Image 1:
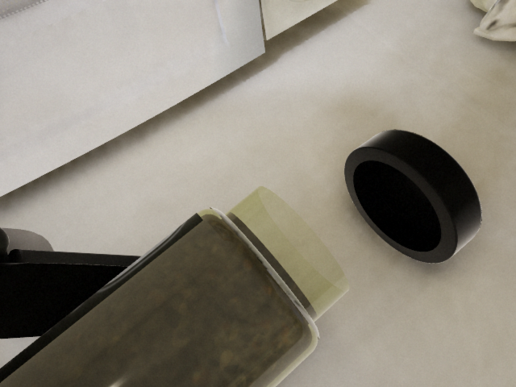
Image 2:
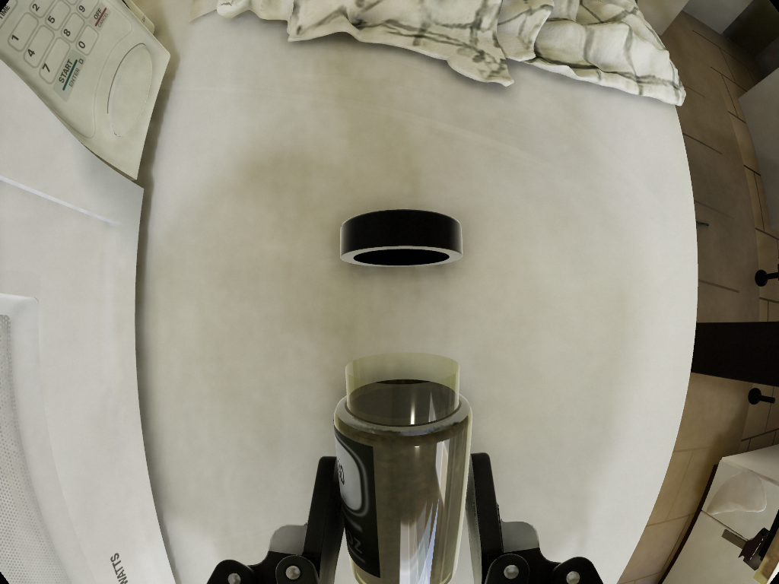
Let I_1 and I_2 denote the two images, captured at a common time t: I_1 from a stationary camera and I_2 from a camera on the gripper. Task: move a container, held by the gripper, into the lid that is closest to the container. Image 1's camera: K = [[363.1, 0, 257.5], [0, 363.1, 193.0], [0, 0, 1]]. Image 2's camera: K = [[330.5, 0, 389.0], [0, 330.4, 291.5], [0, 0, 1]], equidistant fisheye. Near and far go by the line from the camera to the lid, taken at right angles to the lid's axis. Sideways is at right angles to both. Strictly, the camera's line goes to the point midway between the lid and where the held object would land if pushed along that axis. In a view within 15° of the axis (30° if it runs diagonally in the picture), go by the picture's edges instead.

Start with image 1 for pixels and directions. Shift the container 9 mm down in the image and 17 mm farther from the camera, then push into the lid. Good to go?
No. Swing the container's rear end 4 degrees up in the image and 6 degrees closer to the camera, pivoting on its leading end. Then make that move, and guide it straight in.
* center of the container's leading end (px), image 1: (300, 238)
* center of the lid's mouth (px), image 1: (392, 207)
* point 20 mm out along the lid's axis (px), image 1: (347, 242)
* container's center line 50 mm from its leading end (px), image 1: (142, 374)
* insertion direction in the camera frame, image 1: [0.80, -0.54, 0.26]
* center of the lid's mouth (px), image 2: (401, 258)
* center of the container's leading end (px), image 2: (402, 365)
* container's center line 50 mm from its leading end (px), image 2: (403, 496)
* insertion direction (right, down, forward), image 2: [-0.01, -1.00, 0.07]
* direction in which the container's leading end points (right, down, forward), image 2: [-0.02, -1.00, -0.05]
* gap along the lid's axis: 36 mm
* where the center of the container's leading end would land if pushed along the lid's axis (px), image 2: (401, 247)
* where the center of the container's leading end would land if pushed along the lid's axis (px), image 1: (397, 166)
